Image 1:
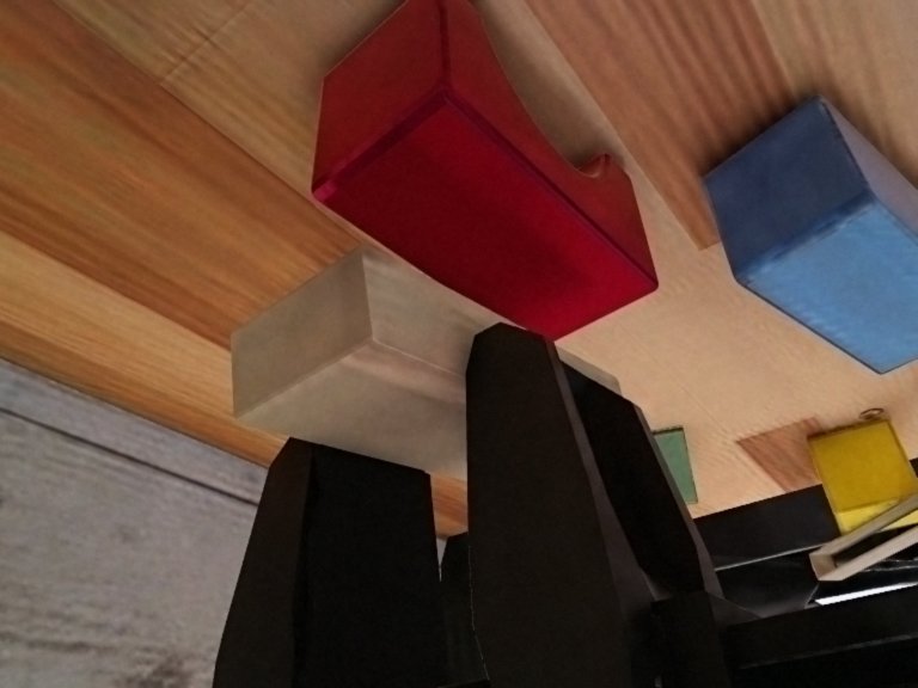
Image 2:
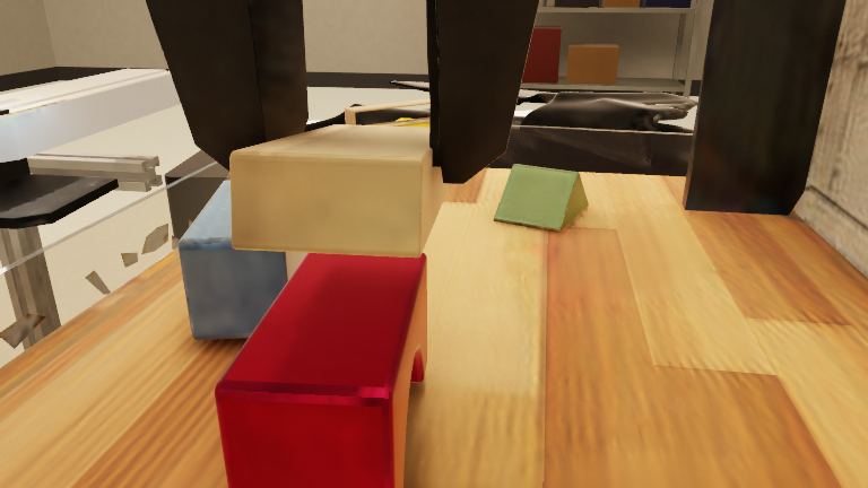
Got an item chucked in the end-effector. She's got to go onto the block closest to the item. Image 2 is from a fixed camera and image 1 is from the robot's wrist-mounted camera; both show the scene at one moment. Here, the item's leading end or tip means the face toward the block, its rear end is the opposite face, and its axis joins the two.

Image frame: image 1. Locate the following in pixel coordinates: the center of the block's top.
[501, 249]
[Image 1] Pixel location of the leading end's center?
[449, 356]
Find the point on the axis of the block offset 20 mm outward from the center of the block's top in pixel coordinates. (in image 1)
[512, 346]
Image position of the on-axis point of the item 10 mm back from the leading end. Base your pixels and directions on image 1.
[457, 417]
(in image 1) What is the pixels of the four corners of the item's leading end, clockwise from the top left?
[229, 330], [360, 239], [618, 377], [502, 426]
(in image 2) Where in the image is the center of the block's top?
[341, 303]
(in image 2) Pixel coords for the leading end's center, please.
[366, 212]
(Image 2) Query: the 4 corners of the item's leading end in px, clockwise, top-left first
[231, 250], [335, 184], [449, 188], [420, 259]
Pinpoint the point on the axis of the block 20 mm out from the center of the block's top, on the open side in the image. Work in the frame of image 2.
[335, 208]
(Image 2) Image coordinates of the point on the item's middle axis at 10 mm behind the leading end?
[366, 155]
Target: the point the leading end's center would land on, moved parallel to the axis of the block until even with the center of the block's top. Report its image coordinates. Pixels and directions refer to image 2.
[371, 321]
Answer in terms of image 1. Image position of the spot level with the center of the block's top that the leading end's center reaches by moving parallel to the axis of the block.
[444, 250]
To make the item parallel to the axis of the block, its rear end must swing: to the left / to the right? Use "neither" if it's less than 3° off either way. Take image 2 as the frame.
neither
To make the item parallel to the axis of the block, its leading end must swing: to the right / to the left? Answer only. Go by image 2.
Right
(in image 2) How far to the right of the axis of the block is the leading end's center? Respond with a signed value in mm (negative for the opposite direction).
5.6
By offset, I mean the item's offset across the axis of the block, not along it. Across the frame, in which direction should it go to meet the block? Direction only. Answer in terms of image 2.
left
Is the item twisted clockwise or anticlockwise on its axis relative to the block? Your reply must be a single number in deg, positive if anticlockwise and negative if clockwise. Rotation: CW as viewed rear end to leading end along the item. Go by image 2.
0
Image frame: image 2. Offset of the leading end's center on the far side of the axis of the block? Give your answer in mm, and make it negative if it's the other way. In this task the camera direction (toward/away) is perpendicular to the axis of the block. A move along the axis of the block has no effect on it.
-8.0
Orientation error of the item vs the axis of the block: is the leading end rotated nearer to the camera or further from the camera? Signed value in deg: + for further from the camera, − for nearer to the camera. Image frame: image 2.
-7
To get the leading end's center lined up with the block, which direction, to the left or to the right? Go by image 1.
Right
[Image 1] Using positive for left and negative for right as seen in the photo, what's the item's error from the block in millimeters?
+9.7 mm
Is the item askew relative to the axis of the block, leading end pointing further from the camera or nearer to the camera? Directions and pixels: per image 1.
Nearer
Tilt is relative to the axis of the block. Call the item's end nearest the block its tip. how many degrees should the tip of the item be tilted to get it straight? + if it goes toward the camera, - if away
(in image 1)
-7°
